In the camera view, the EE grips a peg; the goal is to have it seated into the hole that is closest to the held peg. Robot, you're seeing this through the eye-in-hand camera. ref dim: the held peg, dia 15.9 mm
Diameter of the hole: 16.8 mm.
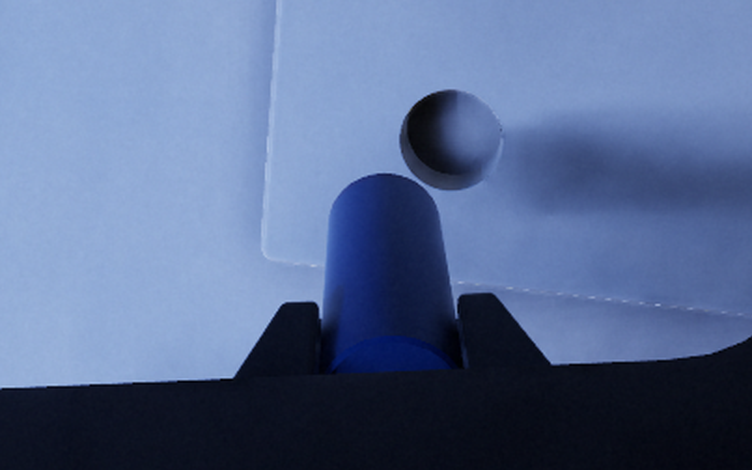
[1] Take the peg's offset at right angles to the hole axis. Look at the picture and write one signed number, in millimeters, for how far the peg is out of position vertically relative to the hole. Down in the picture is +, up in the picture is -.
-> +7.1 mm
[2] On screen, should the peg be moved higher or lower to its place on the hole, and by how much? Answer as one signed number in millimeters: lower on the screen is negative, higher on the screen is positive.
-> +7.1 mm
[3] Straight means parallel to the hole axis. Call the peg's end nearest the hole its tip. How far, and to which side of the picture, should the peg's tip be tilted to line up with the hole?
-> 6.7° to the right
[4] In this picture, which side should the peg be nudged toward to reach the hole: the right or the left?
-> It should be nudged toward the right.
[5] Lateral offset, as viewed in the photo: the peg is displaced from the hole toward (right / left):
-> Left
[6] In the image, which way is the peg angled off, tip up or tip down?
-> Tip up
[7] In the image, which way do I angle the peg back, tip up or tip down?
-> Tip down
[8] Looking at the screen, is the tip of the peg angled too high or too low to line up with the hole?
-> Too high
